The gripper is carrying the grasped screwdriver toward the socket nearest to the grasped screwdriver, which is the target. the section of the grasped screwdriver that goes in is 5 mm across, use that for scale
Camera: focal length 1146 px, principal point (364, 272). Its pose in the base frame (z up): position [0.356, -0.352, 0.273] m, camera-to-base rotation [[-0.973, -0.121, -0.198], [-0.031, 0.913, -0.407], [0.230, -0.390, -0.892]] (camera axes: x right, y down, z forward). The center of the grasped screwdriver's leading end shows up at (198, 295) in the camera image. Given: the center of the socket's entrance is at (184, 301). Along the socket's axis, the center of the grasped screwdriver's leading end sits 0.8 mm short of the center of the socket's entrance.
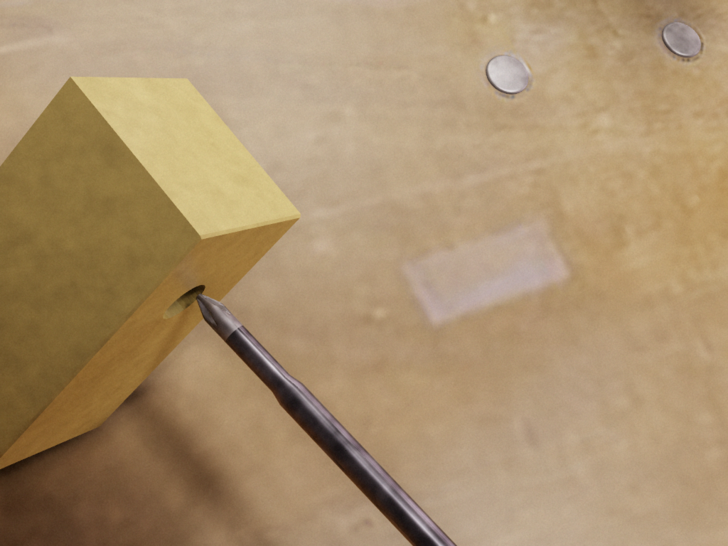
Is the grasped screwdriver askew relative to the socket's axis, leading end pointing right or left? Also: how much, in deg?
left, 4.4 degrees

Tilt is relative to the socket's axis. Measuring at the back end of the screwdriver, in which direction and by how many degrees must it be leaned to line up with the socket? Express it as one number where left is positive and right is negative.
+4.4°

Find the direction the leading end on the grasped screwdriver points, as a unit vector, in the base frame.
[0.73, -0.69, -0.03]

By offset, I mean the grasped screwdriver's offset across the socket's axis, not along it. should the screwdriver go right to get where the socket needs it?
no

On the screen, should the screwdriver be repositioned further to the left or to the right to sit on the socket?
It should be repositioned further to the left.

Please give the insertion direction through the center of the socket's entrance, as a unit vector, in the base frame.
[0.68, -0.74, 0.00]

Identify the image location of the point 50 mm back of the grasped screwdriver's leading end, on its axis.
(367, 474)

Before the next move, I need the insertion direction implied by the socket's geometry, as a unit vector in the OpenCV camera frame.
[-0.64, -0.75, 0.17]

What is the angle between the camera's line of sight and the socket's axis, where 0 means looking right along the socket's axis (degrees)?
75.9 degrees

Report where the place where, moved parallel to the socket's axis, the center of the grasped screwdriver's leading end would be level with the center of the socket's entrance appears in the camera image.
(196, 293)
